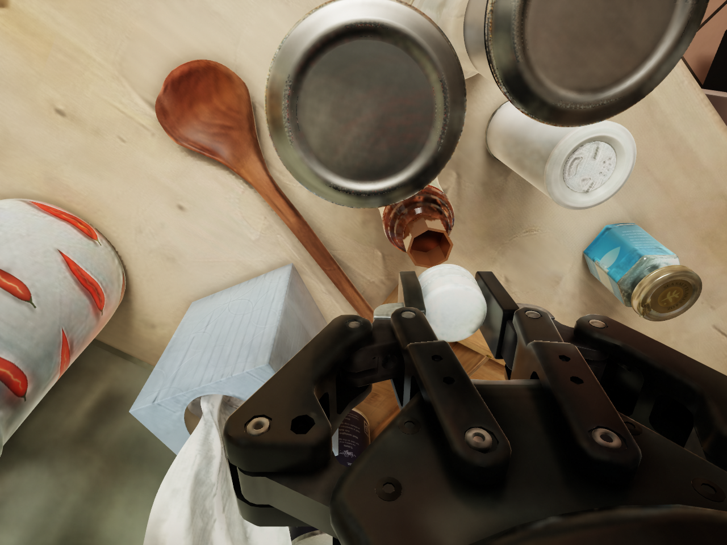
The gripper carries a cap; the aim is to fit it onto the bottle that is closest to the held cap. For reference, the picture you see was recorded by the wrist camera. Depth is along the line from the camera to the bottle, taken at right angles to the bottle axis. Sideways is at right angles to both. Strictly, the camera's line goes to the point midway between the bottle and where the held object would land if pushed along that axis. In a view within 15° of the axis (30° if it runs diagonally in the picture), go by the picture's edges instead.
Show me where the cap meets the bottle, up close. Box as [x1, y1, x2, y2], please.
[340, 210, 480, 350]
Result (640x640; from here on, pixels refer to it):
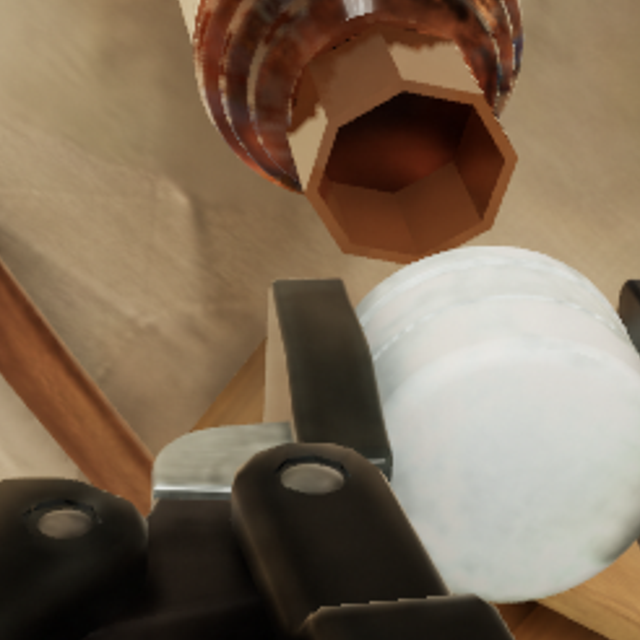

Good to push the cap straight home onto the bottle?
No. Tilt the cap's back end 6 degrees further from the camera, pivoting on its leading end. Shift the cap 2 mm to the right and 5 mm nearer to the camera. Then guide it straight on.
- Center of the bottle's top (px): (410, 175)
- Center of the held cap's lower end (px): (475, 378)
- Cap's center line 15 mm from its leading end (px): (506, 456)
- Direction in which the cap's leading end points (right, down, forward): [0.00, -0.43, 0.90]
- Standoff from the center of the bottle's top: 35 mm
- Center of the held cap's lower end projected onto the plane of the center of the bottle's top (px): (409, 213)
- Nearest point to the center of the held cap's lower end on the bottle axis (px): (477, 336)
